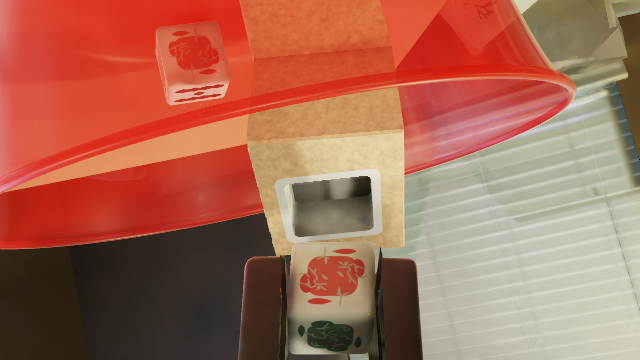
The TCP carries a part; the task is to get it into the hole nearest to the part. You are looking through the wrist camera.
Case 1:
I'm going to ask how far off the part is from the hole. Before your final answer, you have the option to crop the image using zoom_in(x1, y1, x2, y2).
zoom_in(170, 100, 430, 360)
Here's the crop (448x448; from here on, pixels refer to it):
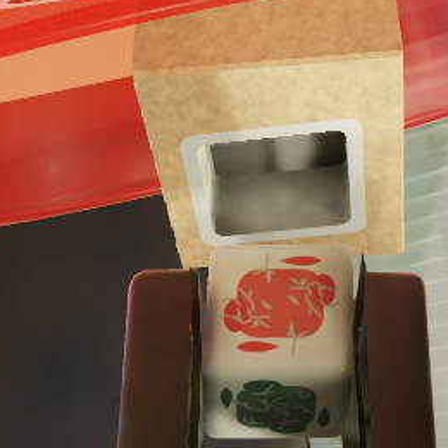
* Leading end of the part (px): (279, 281)
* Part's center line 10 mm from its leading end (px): (279, 357)
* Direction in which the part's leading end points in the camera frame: [0.01, -0.75, 0.66]
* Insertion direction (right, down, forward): [-0.01, -0.74, 0.67]
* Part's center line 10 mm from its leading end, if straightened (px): (281, 356)
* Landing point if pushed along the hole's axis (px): (277, 216)
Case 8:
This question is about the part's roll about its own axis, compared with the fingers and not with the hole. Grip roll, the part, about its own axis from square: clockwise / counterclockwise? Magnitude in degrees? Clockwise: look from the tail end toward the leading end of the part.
0 deg
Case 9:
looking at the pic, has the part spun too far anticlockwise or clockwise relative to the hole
clockwise
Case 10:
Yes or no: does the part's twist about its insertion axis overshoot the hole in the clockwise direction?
Yes
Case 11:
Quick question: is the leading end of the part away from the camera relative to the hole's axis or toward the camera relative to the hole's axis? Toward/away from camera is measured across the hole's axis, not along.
Away
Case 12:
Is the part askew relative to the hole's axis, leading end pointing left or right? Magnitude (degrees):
1 deg right
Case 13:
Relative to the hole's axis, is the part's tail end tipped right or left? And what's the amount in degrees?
1 deg left
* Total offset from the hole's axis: 6 mm
